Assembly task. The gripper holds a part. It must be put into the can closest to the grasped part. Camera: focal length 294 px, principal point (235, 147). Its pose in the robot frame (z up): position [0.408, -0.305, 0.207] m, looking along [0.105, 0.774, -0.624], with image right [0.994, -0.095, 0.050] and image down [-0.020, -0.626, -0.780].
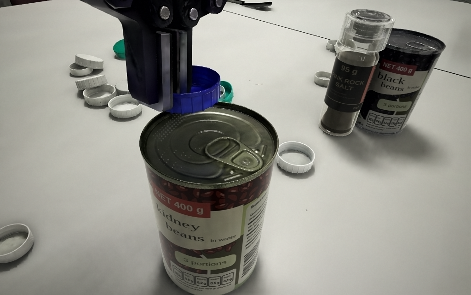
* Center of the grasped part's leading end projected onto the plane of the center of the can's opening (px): (187, 114)
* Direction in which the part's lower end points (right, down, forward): [-0.01, 0.81, 0.59]
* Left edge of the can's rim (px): (141, 137)
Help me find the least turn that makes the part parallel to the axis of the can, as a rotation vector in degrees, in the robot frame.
[3, 2, 0]
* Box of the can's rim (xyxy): [141, 101, 277, 183]
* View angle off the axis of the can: 53.6°
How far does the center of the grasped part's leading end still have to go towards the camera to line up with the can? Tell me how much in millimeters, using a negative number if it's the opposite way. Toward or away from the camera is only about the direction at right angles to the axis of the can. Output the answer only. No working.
21.8
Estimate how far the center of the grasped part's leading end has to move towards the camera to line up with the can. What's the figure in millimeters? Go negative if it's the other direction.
21.8
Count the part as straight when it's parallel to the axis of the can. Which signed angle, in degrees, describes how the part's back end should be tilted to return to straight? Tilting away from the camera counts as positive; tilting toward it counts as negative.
-2.8°
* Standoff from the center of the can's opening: 11.1 mm
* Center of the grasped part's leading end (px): (186, 97)
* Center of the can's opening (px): (210, 135)
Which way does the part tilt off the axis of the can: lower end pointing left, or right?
Right
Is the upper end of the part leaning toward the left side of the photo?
Yes
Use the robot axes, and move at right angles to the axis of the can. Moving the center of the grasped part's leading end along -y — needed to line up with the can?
Yes
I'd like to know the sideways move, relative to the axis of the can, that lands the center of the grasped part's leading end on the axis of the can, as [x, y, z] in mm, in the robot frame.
[13.2, -21.5, 0.0]
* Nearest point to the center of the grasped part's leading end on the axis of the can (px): (210, 118)
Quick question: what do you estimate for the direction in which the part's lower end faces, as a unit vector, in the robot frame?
[0.04, -0.05, -1.00]
